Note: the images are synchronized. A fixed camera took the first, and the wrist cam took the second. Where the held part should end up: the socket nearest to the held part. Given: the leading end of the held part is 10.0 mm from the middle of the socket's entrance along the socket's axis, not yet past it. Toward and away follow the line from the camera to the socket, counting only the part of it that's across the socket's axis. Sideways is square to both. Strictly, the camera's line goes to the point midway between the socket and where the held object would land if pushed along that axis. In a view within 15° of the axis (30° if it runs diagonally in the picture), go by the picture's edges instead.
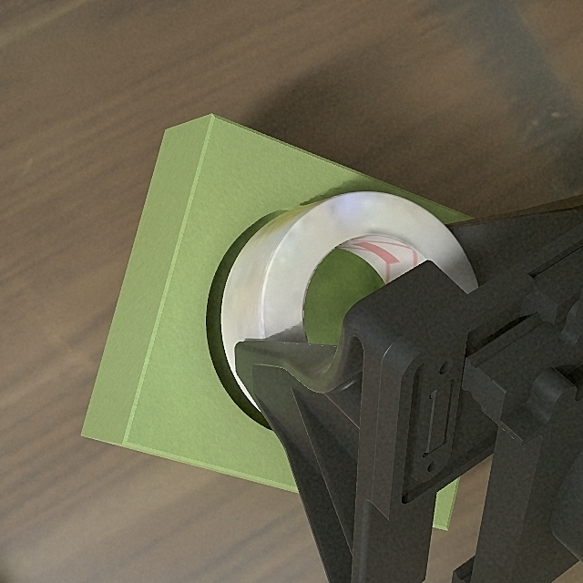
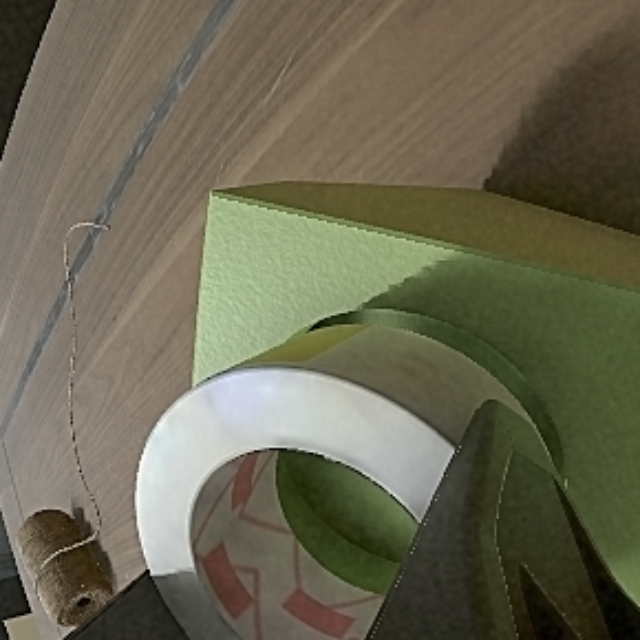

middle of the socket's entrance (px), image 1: (311, 321)
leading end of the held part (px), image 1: (329, 321)
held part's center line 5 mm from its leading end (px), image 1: (337, 320)
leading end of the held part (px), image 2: (377, 500)
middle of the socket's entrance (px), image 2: (392, 476)
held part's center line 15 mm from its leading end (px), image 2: (344, 539)
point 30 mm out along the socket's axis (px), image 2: (337, 560)
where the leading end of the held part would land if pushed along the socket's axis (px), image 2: (393, 476)
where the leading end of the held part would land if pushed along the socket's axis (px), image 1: (312, 321)
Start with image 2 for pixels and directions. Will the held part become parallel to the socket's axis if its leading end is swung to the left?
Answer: yes
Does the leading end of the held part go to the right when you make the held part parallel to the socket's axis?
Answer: no
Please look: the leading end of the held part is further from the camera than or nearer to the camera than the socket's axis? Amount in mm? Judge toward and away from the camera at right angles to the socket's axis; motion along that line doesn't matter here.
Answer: 0 mm
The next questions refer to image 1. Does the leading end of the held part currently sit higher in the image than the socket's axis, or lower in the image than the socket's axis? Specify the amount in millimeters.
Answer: 0 mm
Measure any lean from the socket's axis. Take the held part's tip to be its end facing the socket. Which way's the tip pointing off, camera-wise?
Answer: Away from the camera.
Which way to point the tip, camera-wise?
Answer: Toward the camera.
